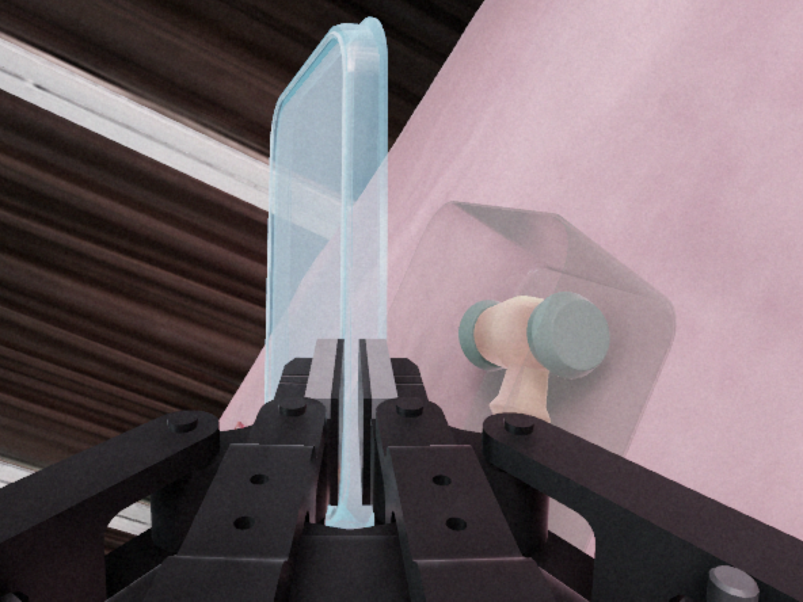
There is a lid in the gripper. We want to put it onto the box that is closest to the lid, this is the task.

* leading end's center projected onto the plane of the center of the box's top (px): (436, 315)

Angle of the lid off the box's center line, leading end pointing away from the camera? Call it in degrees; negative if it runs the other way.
1
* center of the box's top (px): (419, 383)

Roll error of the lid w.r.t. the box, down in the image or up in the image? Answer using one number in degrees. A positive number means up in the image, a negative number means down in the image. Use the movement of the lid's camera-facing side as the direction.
10
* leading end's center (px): (326, 267)
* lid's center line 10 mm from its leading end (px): (297, 267)

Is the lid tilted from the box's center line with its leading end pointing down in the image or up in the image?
up

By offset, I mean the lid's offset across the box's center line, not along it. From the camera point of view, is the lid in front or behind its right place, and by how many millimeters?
Behind, 6.4 mm

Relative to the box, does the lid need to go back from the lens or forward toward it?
Forward toward the lens, 6.4 mm.
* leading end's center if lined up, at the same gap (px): (302, 337)
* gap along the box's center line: 44.1 mm
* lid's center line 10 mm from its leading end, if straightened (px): (299, 256)
